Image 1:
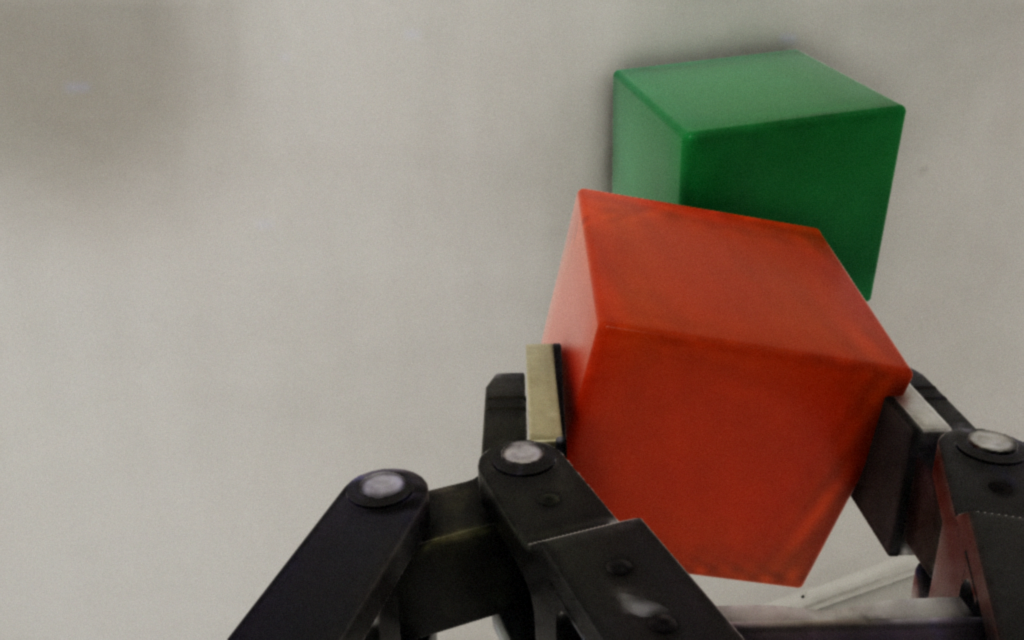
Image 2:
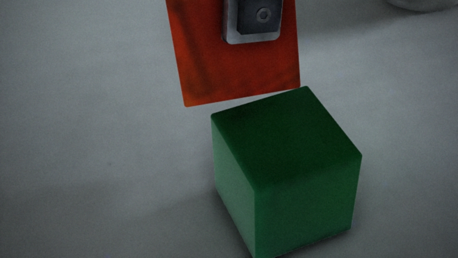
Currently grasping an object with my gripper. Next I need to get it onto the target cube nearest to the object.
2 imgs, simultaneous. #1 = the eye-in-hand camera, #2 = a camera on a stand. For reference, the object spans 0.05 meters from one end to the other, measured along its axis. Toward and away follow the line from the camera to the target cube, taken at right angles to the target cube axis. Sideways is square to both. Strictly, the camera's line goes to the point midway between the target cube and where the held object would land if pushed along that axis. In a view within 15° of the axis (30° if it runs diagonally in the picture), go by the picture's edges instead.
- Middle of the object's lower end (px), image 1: [666, 311]
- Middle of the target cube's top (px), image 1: [786, 226]
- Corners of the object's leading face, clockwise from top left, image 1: [578, 185], [820, 226], [742, 417], [529, 386]
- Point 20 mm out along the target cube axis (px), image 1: [832, 267]
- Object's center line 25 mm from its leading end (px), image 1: [686, 381]
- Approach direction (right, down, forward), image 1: [-0.20, -0.51, 0.84]
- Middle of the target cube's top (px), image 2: [283, 133]
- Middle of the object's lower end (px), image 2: [234, 72]
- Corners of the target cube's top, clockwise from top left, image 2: [208, 112], [307, 83], [364, 154], [255, 191]
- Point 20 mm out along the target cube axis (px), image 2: [284, 97]
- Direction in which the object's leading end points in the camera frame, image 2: [0.12, 0.84, 0.54]
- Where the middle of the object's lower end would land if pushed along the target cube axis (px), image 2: [235, 93]
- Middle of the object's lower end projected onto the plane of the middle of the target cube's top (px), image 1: [646, 282]
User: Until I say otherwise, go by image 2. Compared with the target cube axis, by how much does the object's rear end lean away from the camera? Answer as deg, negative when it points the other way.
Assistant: 11
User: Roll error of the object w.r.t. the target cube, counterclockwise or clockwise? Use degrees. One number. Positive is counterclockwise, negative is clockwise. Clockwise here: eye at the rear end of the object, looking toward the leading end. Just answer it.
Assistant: -13
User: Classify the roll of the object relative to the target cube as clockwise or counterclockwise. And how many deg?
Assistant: Clockwise, 13°
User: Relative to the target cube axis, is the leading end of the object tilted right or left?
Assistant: Right
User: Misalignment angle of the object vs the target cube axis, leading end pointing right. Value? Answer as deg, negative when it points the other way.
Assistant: 5
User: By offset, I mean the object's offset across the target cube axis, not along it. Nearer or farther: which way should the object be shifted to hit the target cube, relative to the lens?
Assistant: Nearer
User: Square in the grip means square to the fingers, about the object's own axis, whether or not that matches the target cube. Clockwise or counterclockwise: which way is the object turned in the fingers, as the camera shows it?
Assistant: clockwise
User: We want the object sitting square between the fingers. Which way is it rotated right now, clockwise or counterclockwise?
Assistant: Right now it's rotated clockwise, by 12°.
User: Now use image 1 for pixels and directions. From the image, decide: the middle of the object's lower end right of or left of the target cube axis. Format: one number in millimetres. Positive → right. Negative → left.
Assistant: -30.8
